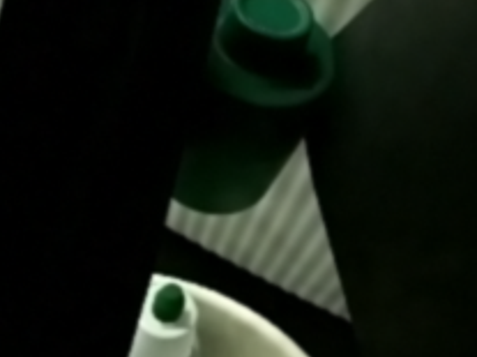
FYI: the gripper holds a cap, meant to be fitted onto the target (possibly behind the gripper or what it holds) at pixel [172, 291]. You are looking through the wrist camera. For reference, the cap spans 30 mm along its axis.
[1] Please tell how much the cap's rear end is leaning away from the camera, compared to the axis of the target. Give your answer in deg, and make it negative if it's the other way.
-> 4

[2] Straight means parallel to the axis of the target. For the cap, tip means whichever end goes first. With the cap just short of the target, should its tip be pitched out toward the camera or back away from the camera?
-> Back away from the camera

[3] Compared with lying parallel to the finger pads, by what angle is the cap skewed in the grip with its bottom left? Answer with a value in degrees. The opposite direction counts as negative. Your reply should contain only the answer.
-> 0

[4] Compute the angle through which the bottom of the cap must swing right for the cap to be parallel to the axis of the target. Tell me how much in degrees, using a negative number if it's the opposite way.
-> 1

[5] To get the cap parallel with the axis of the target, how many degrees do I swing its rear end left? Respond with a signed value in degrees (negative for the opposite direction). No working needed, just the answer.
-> 1

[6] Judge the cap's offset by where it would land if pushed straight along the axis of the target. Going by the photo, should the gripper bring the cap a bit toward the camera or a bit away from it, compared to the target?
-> A bit toward the camera, 6 mm.
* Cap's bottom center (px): (211, 165)
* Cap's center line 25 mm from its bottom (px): (259, 36)
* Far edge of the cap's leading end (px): (227, 121)
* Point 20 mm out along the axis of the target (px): (194, 237)
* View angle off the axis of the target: 25°

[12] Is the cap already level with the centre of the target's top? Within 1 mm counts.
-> No
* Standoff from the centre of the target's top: 30 mm
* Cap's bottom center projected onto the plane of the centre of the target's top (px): (176, 259)
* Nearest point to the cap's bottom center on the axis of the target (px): (208, 203)
